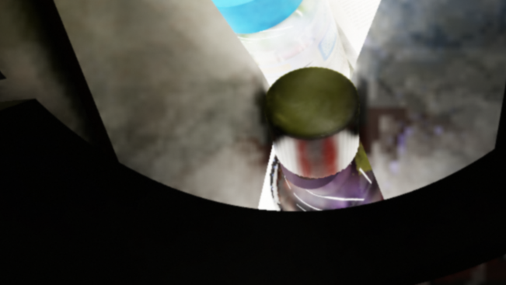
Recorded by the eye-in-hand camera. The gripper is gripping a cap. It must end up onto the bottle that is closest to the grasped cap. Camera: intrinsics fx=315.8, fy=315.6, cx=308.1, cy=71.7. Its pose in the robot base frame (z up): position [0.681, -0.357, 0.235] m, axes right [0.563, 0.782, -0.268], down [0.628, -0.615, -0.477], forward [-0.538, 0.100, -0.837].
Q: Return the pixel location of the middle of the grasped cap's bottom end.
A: [316, 139]

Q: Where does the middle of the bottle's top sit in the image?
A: [311, 154]

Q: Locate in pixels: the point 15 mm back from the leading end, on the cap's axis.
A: [312, 109]

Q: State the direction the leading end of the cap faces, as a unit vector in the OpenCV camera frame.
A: [0.08, 0.71, 0.70]

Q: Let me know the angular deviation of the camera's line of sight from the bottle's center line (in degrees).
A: 21

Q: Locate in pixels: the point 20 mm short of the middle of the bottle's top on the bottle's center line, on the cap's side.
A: [292, 136]

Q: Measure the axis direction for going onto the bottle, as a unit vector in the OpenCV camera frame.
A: [0.27, 0.48, 0.84]

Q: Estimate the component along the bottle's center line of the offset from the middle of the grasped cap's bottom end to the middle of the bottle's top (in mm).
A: 6.7

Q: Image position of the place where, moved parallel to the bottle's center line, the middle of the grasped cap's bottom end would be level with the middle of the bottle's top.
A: [320, 145]

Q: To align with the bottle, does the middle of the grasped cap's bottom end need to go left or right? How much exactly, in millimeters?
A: 3.4 mm left

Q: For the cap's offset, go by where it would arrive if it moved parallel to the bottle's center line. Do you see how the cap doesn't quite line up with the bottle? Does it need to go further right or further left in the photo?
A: It needs to go further left.

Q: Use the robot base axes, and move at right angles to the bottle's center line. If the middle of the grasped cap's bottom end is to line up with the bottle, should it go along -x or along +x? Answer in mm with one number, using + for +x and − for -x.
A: 0.4

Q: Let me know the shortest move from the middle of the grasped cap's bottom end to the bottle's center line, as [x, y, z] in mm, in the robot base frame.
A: [0.4, -4.4, 0.0]

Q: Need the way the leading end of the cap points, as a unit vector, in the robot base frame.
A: [0.12, -0.31, -0.94]

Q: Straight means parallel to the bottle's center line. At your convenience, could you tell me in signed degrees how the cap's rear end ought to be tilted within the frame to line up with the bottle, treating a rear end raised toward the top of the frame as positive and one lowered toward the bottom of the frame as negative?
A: -16°

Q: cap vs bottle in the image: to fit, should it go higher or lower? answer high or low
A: low

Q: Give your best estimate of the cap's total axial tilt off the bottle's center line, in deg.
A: 19
